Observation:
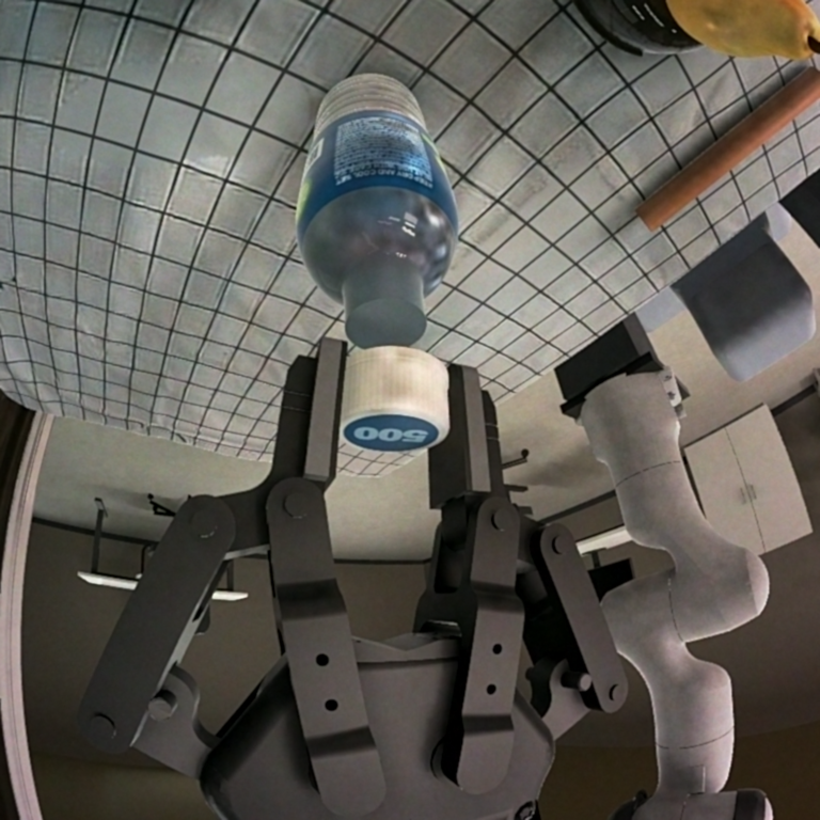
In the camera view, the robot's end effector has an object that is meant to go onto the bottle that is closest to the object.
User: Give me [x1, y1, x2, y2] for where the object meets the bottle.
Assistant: [260, 250, 510, 500]
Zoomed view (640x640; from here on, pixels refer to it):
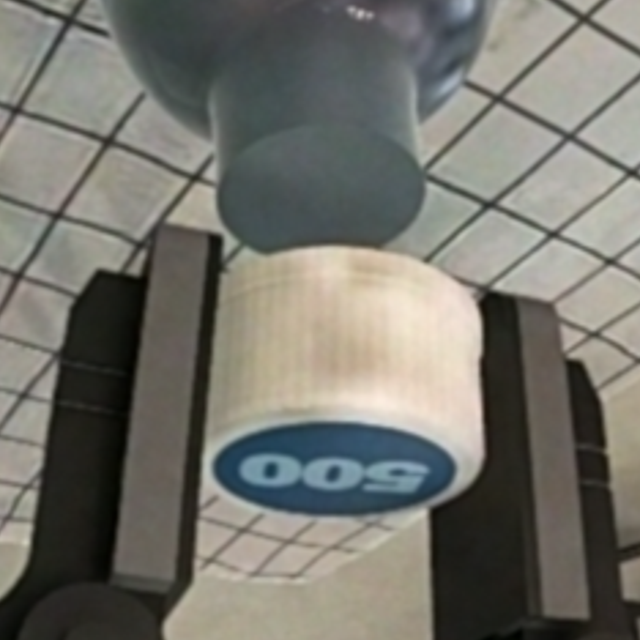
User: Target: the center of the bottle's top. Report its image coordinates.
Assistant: [321, 198]
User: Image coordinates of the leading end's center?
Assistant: [335, 328]
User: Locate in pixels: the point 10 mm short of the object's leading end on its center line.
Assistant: [334, 411]
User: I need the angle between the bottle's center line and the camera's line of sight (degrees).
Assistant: 49
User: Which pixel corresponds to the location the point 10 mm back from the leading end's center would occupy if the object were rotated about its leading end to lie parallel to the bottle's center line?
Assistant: [343, 408]
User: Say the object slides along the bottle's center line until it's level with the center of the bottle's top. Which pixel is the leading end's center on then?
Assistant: [323, 200]
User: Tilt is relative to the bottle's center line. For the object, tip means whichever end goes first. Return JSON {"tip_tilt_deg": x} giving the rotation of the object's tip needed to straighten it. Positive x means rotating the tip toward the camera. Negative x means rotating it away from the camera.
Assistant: {"tip_tilt_deg": -3}
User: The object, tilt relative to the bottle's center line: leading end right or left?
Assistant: Right
